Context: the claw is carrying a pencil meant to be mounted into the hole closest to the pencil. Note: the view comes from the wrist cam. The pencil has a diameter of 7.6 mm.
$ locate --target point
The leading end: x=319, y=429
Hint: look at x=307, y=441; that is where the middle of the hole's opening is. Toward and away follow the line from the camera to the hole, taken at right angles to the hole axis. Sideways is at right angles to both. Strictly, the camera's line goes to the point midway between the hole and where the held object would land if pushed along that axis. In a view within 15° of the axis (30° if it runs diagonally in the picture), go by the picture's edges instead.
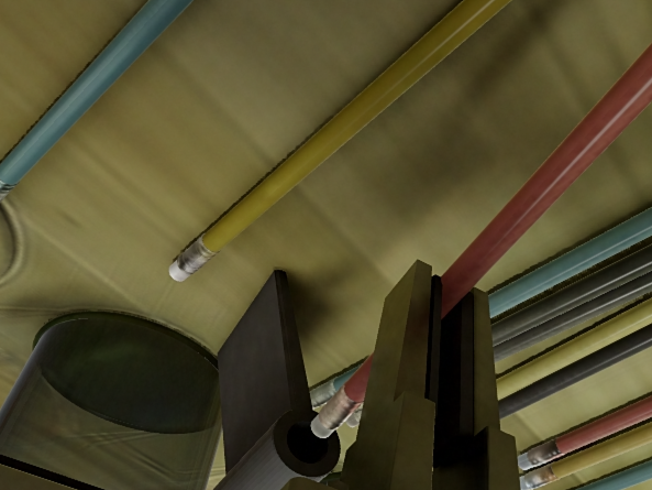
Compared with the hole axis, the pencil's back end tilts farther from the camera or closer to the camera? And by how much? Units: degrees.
3 deg farther
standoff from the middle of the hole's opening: 2.7 mm
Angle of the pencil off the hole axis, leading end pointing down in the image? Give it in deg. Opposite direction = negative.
2
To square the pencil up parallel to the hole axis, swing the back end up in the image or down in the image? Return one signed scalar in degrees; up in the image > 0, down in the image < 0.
-2
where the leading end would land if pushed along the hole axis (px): x=315, y=432
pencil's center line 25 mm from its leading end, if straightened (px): x=358, y=392
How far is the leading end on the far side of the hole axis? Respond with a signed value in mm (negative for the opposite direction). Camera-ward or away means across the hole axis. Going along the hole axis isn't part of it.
4.2
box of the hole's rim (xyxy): [286, 421, 328, 463]
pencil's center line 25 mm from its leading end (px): x=359, y=387
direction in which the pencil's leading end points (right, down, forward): [-0.49, 0.57, 0.66]
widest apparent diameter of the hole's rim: 45 px
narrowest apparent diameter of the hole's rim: 38 px
